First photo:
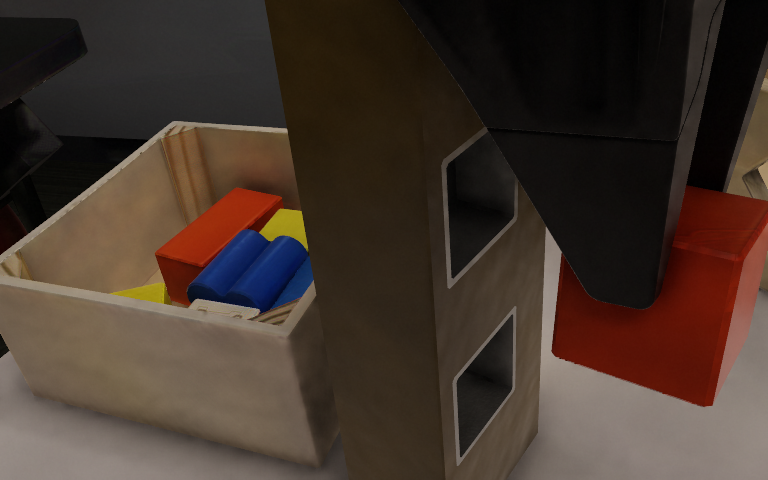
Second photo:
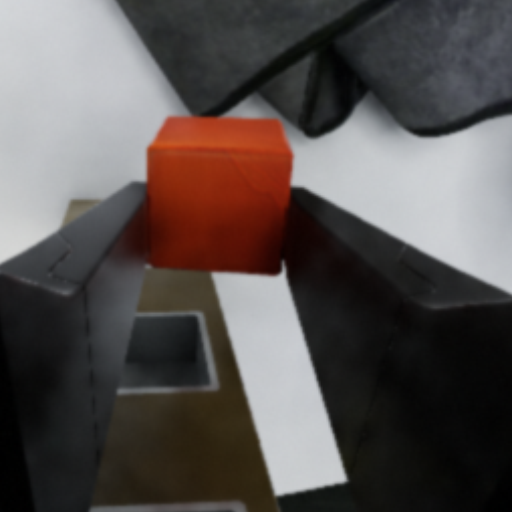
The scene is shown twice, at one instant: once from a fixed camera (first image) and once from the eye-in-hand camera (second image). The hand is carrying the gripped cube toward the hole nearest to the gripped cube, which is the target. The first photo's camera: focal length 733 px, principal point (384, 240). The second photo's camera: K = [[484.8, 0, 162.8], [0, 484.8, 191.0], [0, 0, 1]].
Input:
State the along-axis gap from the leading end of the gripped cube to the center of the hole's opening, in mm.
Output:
32.3 mm

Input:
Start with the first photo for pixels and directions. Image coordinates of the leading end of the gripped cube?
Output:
(586, 261)

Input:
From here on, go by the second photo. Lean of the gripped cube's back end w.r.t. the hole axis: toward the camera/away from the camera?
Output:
Toward

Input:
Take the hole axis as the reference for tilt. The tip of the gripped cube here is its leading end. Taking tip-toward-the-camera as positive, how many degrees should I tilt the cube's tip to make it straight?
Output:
1.7 degrees

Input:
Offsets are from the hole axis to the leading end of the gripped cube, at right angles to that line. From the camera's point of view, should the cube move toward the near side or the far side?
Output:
Toward the far side.

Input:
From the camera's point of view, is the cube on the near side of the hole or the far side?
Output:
The near side.

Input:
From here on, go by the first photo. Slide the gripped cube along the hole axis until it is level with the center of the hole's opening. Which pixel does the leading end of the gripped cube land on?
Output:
(444, 220)

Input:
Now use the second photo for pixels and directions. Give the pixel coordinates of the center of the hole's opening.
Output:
(146, 348)

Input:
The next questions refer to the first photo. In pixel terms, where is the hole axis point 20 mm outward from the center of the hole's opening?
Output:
(563, 214)

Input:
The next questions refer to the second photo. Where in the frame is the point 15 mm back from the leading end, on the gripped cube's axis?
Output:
(218, 187)

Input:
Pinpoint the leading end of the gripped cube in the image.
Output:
(215, 244)

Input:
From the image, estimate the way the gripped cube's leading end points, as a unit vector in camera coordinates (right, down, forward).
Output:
[0.00, 0.93, 0.37]

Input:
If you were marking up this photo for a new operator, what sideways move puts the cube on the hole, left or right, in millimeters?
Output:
Left, 17.4 mm

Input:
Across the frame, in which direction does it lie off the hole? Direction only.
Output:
right

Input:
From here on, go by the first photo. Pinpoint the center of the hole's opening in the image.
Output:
(483, 193)

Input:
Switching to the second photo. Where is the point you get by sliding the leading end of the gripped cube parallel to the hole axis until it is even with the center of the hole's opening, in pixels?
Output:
(210, 352)

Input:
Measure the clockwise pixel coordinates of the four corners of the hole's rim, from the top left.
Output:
(94, 317), (197, 314), (211, 385), (83, 389)

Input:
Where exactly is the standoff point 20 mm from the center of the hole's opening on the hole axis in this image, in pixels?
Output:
(146, 284)

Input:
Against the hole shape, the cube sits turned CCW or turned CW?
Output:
CW

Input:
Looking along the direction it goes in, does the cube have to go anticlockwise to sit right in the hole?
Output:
Yes

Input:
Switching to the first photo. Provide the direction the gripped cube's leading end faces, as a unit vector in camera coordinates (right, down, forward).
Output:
[-0.81, -0.23, 0.54]

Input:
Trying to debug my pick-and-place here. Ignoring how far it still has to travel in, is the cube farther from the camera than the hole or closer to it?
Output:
Closer

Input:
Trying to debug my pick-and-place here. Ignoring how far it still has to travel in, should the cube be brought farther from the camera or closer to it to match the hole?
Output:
Farther
